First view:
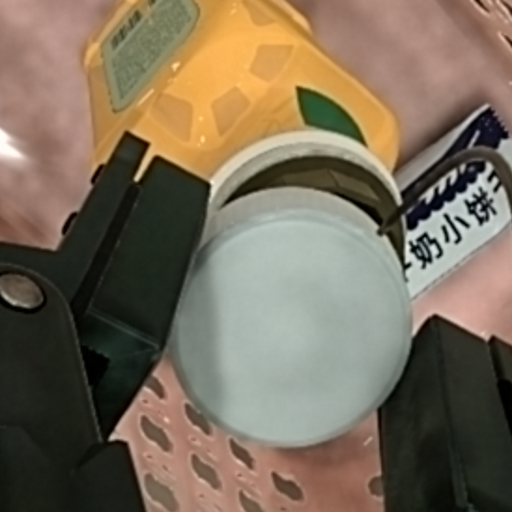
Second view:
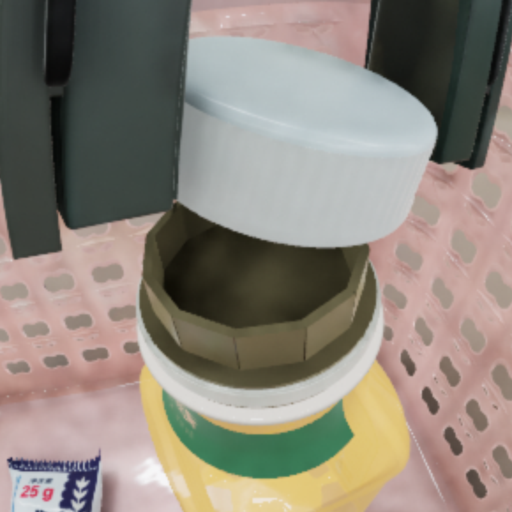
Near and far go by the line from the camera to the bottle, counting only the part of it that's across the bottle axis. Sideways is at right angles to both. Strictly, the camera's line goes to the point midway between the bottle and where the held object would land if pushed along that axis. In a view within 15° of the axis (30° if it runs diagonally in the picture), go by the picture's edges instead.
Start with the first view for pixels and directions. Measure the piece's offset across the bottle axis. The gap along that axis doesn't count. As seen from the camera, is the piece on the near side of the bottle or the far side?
near

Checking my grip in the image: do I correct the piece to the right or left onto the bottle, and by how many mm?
Right, 6.8 mm

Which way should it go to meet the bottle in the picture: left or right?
Right

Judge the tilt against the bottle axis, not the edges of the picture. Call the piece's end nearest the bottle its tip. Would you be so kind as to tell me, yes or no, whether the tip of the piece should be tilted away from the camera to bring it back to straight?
No

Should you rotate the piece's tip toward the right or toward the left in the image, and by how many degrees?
Toward the left, 5°

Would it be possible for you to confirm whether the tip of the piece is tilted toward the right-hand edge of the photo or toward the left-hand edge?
It is tilted toward the right-hand edge.

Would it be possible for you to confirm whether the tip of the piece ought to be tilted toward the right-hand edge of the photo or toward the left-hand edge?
It ought to be tilted toward the left-hand edge.
